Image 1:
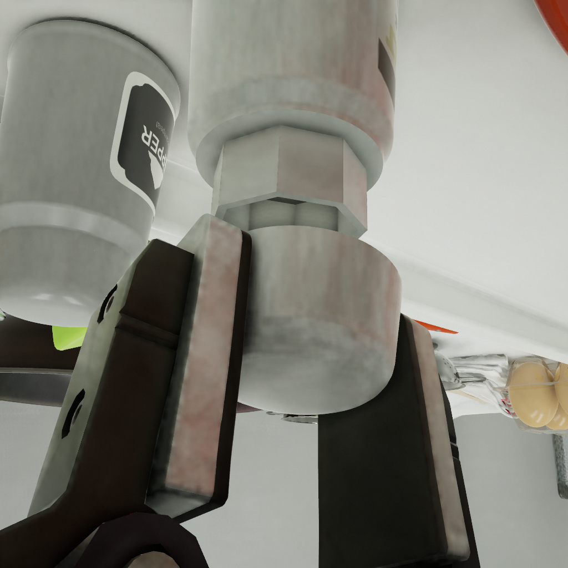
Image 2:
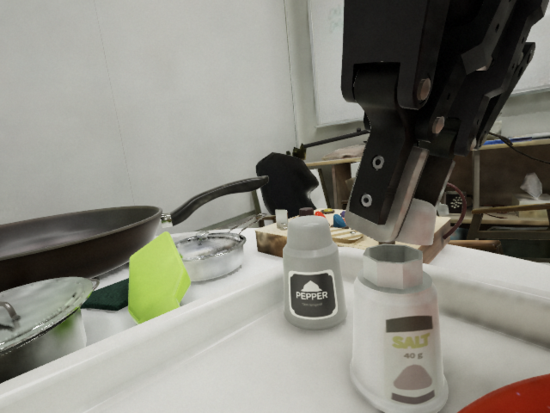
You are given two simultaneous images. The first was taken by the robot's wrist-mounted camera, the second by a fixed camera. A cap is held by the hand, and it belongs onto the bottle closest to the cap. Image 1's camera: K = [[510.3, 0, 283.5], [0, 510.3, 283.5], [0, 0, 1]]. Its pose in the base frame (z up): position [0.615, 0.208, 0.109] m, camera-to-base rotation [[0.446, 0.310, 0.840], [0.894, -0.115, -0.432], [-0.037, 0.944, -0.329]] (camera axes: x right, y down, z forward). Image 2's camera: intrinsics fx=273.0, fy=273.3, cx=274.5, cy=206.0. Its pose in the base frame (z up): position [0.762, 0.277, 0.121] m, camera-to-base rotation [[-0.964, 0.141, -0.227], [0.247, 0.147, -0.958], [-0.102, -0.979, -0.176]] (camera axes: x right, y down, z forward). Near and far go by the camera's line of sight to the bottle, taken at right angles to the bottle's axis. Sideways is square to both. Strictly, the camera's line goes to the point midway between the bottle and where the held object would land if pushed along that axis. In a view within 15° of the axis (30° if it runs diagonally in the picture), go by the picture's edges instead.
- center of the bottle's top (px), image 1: (286, 231)
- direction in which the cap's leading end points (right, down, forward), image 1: [0.09, -0.82, 0.56]
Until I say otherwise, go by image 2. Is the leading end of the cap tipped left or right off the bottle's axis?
left
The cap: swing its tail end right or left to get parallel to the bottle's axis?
left
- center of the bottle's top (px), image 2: (392, 252)
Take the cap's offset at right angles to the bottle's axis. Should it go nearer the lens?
No
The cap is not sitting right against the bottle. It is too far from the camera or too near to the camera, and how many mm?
Too near to the camera, by 2.4 mm.
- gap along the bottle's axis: 10.5 mm
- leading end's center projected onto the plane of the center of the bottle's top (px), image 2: (393, 254)
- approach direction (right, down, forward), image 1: [0.04, -0.94, 0.33]
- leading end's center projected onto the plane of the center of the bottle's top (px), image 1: (301, 232)
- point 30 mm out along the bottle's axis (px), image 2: (390, 188)
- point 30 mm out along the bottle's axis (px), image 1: (279, 416)
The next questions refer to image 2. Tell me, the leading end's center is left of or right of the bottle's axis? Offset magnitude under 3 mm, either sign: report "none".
none
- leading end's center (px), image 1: (299, 292)
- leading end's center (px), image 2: (392, 232)
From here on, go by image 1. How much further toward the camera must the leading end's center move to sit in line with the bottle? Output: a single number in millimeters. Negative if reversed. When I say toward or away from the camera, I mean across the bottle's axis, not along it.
0.1
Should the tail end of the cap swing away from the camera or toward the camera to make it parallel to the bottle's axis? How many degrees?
away, 15°
